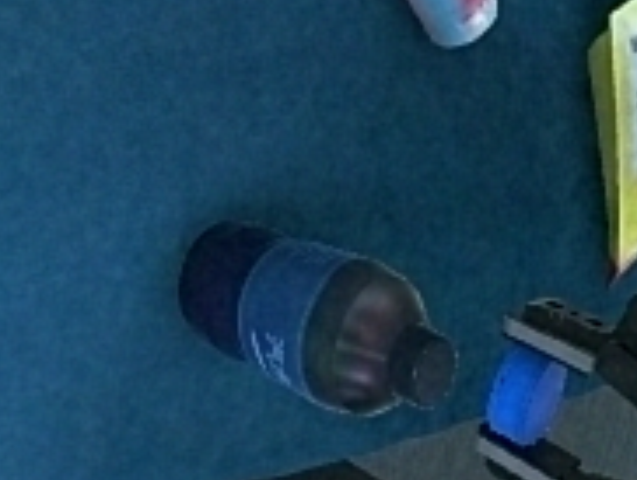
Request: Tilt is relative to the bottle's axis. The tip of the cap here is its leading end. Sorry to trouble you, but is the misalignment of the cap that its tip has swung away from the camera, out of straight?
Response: No
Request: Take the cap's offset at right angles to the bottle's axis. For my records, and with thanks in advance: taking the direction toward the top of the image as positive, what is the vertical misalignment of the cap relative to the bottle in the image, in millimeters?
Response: +8.5 mm
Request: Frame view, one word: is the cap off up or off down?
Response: up
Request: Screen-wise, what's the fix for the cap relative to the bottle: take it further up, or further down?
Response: Take it further down on the screen.
